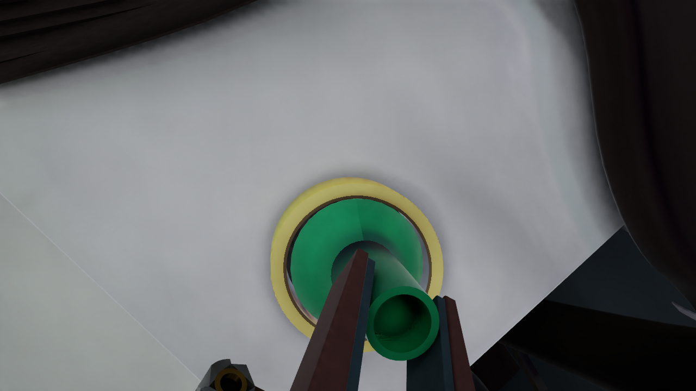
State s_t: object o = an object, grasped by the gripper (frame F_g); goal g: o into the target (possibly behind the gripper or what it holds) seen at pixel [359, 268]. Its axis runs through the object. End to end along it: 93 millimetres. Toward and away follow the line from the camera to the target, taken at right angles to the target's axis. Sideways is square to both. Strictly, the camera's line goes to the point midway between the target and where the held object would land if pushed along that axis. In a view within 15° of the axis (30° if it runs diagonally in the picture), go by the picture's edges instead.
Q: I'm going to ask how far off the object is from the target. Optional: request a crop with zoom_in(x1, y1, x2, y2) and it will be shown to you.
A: zoom_in(200, 101, 490, 391)
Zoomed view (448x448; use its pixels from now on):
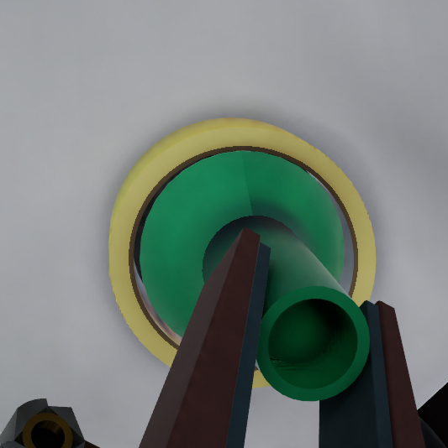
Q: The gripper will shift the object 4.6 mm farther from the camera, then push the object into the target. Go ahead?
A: Yes. It's already straight, so go ahead.
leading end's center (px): [242, 252]
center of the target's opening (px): [246, 259]
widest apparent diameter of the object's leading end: 205 px
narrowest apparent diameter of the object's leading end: 197 px
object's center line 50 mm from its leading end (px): [270, 292]
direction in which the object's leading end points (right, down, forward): [-0.12, -0.04, 0.99]
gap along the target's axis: 5.7 mm
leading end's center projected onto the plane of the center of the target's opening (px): [240, 248]
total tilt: 3°
